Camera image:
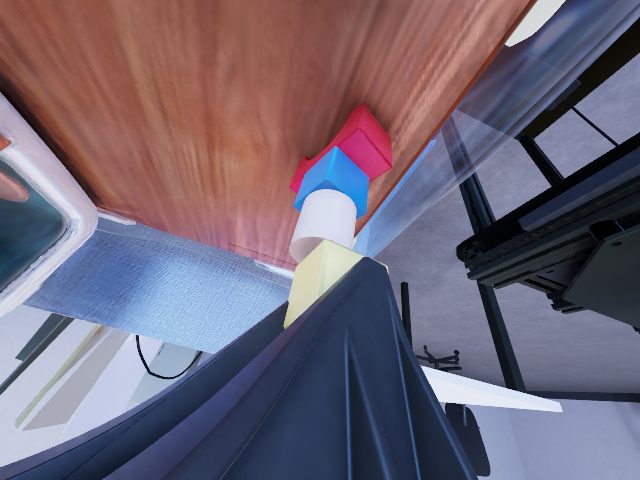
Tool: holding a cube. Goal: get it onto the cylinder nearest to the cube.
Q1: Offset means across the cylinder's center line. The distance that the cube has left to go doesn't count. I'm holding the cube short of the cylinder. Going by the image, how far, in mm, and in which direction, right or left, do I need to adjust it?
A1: 9.4 mm, left
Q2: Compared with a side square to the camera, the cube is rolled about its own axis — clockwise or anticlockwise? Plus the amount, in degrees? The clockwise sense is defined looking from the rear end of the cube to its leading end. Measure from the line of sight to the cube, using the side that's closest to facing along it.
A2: 30° clockwise
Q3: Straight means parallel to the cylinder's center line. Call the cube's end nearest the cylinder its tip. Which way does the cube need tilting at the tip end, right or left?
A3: Right
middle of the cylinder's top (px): (319, 256)
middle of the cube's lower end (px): (339, 266)
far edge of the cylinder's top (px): (317, 271)
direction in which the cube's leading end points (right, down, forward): [0.13, -0.79, 0.60]
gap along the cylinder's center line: 3.4 mm
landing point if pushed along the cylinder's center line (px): (340, 259)
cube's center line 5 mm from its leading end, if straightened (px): (337, 276)
